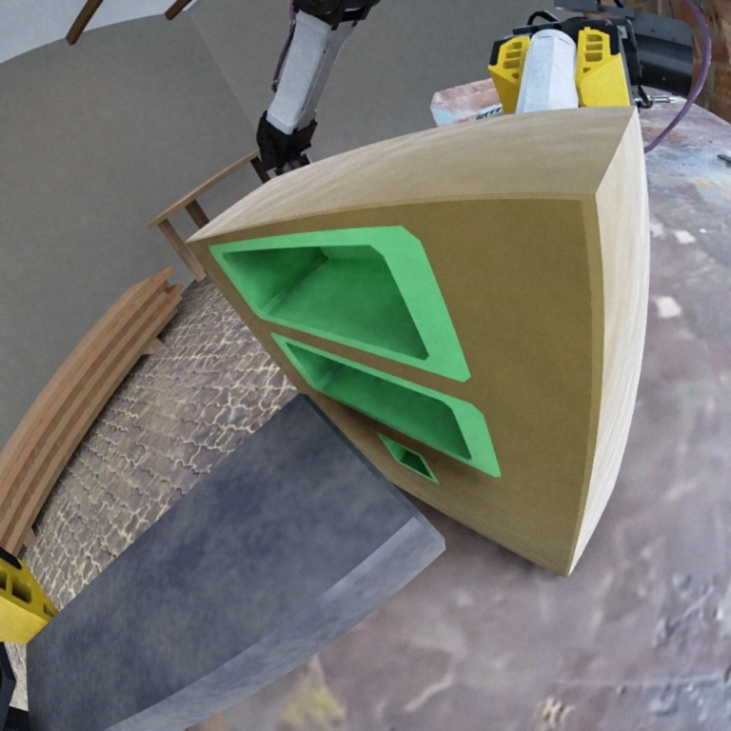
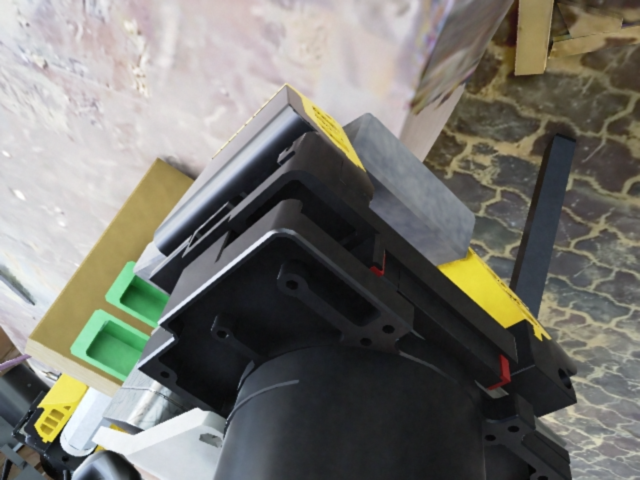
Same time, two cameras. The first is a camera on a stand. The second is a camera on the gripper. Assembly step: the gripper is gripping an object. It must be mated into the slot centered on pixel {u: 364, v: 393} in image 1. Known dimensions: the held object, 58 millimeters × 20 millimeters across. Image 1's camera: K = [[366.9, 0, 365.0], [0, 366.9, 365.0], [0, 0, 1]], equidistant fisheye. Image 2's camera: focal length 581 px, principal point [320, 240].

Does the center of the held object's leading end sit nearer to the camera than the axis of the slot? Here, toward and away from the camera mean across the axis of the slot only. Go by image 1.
no

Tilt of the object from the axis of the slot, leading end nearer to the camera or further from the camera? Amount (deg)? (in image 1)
nearer, 9 deg

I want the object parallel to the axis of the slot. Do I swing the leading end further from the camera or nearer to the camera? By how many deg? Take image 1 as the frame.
further, 9 deg

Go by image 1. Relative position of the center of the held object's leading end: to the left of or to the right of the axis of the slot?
right

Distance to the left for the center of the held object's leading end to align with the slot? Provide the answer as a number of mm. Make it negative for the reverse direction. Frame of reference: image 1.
+10.8

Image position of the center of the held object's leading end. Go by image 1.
[366, 458]

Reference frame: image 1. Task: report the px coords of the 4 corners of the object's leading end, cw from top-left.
[301, 387], [424, 515], [452, 546], [334, 425]

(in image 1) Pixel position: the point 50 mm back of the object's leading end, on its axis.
[227, 576]

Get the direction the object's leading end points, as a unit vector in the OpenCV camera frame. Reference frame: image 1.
[0.74, -0.65, 0.18]

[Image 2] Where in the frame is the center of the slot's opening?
[175, 312]

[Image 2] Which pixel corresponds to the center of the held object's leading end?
[183, 286]

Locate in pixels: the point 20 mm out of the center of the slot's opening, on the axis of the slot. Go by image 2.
[185, 303]

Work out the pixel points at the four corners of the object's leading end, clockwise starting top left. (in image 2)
[148, 242], [231, 300], [216, 329], [130, 272]

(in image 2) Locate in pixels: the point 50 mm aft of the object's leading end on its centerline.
[229, 267]

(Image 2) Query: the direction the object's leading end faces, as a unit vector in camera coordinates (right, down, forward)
[-0.62, 0.25, 0.74]

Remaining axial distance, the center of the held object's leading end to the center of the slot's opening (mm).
11.4 mm

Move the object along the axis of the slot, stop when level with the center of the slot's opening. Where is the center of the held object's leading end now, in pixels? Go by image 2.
[177, 292]

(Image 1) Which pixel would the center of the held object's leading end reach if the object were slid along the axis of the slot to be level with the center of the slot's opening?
[393, 425]

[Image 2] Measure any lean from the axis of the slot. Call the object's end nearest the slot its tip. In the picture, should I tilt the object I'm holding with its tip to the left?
No

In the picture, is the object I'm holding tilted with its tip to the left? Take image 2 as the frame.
Yes
